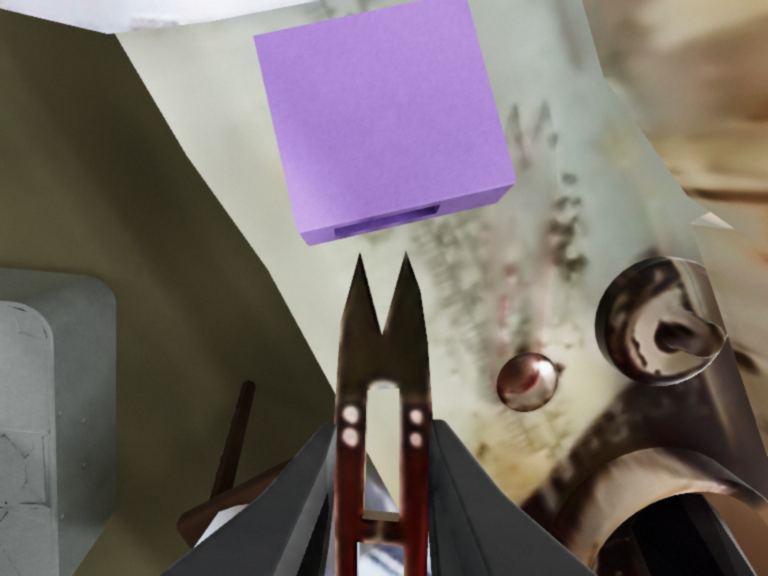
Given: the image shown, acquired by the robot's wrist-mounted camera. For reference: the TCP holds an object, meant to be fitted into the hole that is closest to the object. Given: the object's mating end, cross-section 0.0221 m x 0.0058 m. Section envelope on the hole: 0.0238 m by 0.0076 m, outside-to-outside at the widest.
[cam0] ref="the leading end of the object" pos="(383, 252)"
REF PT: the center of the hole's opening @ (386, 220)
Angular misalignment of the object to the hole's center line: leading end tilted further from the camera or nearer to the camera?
Further
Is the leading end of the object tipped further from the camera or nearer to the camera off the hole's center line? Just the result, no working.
Further
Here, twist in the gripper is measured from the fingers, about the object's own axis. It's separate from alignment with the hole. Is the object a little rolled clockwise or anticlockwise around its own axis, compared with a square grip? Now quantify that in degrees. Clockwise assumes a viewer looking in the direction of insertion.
Anticlockwise, 2 deg
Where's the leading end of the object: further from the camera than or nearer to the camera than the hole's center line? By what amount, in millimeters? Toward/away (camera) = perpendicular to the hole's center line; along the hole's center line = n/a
Further, 11.9 mm
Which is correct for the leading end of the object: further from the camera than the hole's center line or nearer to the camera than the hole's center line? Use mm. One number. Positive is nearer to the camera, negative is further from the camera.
-11.9
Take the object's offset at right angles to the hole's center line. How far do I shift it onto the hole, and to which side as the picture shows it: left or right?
2.4 mm to the right
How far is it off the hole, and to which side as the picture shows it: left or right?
2.4 mm to the left
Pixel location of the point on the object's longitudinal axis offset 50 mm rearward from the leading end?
(381, 462)
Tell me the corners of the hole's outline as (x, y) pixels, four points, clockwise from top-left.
(332, 229), (441, 204), (436, 213), (335, 236)
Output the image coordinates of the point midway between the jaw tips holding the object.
(382, 443)
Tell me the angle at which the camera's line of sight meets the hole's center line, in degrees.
77 deg
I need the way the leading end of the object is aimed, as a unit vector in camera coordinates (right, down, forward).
[0.01, -0.99, 0.12]
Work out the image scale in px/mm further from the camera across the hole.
1.0
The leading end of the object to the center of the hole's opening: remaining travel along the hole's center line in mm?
4.7 mm
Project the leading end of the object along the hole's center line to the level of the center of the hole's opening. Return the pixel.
(379, 234)
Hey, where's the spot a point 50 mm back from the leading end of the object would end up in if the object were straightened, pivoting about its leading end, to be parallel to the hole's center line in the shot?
(432, 454)
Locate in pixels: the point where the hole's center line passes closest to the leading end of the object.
(391, 241)
